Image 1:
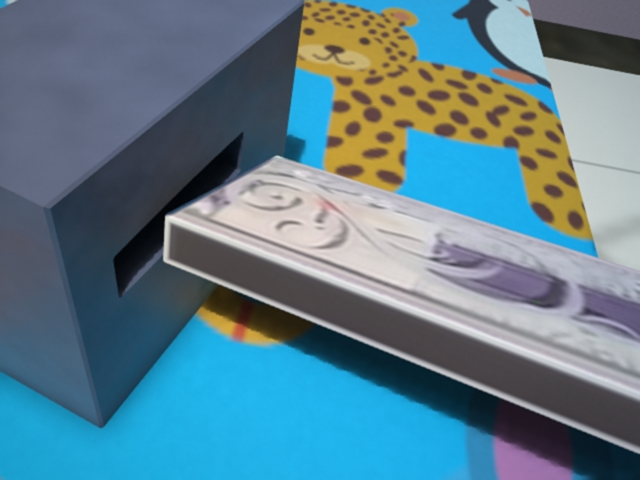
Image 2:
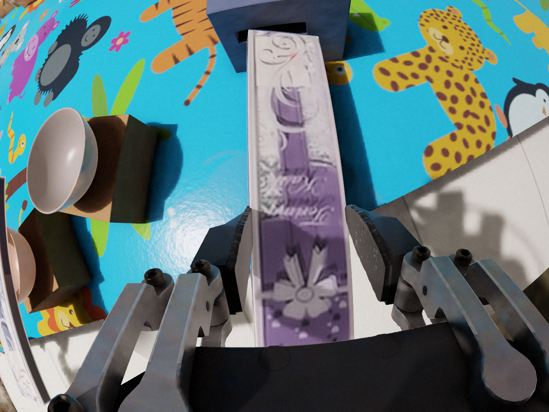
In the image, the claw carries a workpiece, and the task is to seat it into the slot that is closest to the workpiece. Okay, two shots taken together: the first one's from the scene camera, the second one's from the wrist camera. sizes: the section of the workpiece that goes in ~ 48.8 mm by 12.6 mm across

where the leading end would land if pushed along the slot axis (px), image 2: (282, 31)
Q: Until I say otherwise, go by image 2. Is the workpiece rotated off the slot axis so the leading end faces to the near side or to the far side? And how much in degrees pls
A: 8 degrees to the far side
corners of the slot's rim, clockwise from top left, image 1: (112, 256), (243, 129), (240, 172), (119, 300)
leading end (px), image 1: (225, 201)
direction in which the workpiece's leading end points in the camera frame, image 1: [-0.90, -0.32, 0.30]
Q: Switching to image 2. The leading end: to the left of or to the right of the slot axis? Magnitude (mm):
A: 7.5 mm right
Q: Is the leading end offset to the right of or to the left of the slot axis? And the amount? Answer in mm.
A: 7.5 mm right
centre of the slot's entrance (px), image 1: (186, 208)
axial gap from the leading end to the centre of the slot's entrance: 6.1 mm
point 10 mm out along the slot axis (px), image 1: (223, 225)
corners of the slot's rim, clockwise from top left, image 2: (233, 31), (307, 21), (307, 34), (238, 43)
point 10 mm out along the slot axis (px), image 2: (272, 42)
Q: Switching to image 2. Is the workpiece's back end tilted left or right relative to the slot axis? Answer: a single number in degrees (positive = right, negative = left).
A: -1
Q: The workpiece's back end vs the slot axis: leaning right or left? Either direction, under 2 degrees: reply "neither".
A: neither
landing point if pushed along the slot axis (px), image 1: (204, 192)
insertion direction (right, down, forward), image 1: [-0.89, -0.41, 0.20]
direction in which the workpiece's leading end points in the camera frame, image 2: [-0.05, -0.98, 0.22]
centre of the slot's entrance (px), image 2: (271, 32)
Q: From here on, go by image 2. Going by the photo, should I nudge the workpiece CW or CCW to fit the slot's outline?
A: Nudge it 18° CCW.
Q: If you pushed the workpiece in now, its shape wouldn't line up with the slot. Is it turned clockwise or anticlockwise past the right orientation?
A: It's turned clockwise past it.
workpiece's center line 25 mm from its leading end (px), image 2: (285, 62)
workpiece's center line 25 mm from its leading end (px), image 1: (318, 234)
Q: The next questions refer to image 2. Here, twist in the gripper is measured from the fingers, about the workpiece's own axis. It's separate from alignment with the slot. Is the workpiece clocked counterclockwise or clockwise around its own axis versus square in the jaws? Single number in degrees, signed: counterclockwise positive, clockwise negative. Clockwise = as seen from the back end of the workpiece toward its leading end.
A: -13
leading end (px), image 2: (282, 37)
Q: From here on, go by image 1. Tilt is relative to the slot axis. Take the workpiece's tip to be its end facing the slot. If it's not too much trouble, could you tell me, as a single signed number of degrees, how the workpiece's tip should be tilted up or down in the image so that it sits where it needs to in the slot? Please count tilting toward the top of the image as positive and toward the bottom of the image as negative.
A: +4°
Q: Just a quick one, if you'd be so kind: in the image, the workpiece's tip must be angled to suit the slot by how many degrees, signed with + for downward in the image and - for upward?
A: -4°
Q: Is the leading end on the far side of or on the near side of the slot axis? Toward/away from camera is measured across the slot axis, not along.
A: far side
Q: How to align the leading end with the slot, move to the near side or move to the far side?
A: near side
